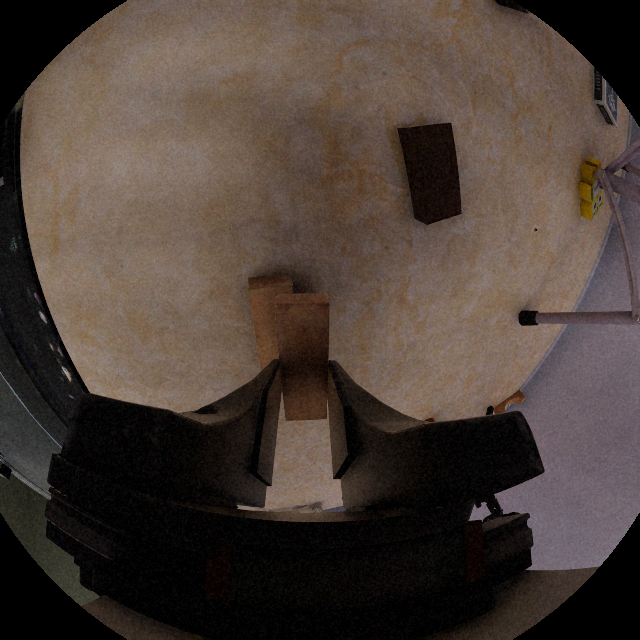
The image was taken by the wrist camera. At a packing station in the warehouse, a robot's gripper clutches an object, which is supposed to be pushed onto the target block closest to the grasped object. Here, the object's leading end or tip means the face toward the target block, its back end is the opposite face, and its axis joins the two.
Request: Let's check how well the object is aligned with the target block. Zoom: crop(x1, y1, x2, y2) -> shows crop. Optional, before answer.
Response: crop(170, 250, 370, 450)
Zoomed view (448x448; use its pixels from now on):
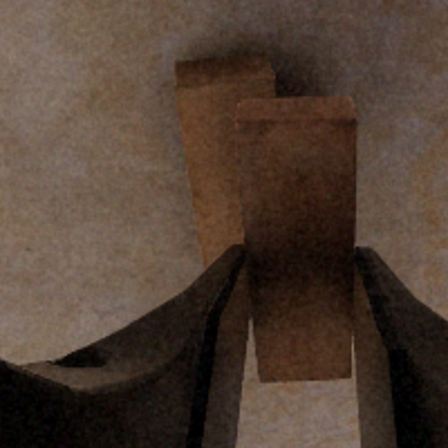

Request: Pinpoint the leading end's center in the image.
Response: (299, 238)

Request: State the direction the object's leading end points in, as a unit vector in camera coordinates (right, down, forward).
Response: [-0.08, -0.42, 0.90]

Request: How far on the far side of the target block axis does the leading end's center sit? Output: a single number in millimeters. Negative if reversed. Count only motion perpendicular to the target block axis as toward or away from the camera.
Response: -1.8

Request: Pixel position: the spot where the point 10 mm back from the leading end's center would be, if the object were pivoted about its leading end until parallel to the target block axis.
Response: (307, 266)

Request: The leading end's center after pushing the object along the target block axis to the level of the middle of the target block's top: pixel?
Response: (283, 184)

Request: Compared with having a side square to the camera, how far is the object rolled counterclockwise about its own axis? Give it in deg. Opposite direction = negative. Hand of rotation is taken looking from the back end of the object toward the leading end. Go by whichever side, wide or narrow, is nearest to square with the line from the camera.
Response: -1

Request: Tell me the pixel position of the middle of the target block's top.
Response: (236, 199)

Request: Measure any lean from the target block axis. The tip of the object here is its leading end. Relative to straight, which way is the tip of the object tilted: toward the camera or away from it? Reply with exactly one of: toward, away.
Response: away

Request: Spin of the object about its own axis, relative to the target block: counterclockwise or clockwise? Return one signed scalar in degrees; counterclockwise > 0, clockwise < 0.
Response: 0

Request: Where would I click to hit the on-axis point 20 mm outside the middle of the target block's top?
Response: (245, 248)

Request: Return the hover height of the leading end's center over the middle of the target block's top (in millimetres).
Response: 22.4 mm
